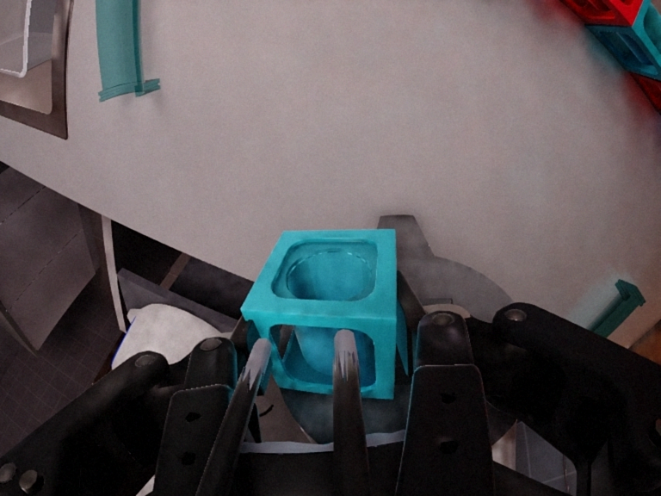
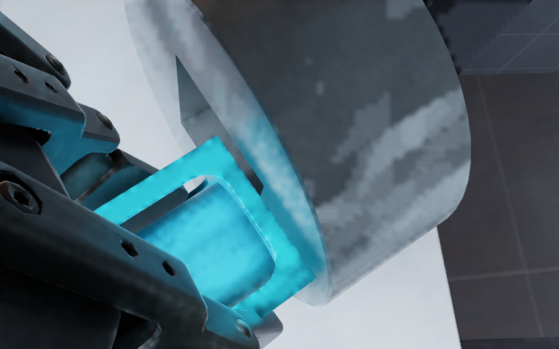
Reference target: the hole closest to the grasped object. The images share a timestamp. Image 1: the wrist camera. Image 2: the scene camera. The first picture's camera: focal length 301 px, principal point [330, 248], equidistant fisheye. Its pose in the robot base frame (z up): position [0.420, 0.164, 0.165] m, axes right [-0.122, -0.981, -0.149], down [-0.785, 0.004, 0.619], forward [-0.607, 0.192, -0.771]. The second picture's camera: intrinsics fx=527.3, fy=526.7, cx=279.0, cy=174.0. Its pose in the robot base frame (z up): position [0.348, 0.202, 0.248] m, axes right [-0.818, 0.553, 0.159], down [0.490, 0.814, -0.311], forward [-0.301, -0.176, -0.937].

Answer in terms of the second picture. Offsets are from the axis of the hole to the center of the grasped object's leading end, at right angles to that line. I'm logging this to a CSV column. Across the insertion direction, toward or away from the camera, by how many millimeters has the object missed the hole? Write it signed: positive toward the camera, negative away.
14.6
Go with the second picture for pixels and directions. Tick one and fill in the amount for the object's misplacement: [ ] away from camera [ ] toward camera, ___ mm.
Toward camera, 14.6 mm
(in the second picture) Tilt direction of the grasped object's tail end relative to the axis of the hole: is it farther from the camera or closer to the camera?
Farther
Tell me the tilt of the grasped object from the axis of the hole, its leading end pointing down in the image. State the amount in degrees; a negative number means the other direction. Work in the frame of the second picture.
-2
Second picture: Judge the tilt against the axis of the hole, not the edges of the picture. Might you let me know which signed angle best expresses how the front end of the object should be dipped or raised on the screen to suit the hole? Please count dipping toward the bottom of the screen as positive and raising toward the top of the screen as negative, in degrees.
+2°
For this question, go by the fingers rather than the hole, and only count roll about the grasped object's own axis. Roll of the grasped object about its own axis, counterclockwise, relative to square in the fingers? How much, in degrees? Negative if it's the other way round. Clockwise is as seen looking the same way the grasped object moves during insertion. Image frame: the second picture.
-12
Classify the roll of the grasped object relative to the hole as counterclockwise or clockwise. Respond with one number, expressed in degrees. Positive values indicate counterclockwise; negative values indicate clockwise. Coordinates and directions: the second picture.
-3
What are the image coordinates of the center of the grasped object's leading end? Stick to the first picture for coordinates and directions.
[342, 349]
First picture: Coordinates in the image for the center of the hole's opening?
[408, 337]
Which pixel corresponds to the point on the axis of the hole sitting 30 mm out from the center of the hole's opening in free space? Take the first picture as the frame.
[414, 290]
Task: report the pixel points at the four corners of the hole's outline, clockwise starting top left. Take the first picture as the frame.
[358, 298], [451, 295], [468, 383], [352, 386]
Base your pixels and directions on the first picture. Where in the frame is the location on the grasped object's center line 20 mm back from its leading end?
[336, 317]
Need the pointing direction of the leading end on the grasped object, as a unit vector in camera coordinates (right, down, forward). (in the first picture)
[0.14, 0.83, 0.54]
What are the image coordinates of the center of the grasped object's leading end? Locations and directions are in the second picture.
[260, 220]
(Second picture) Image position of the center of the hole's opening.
[216, 149]
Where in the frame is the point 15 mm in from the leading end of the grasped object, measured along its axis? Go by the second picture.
[217, 249]
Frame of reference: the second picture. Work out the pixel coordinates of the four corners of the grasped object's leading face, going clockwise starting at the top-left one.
[217, 134], [318, 277], [293, 288], [218, 179]
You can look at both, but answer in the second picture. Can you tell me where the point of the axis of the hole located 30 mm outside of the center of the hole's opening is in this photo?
[131, 196]
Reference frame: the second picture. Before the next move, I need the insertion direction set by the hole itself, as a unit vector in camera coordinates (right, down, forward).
[0.82, -0.49, 0.30]
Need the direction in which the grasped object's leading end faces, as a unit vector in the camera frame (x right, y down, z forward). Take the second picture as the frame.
[0.81, -0.53, 0.24]
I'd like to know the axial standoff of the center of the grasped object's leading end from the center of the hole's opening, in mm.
2.8
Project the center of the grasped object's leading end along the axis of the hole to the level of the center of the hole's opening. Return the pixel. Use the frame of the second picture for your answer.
[267, 215]
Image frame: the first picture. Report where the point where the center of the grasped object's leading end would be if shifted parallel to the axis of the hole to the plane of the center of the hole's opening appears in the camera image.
[342, 352]
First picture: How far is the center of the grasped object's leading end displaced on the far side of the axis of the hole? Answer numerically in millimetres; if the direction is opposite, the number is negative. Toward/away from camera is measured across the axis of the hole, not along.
-7.0
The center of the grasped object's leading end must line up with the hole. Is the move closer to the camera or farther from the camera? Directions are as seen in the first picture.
Farther
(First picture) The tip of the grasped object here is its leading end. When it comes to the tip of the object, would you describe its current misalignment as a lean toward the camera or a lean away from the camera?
Toward
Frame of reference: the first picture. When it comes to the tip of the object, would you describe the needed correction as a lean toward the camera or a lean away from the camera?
Away
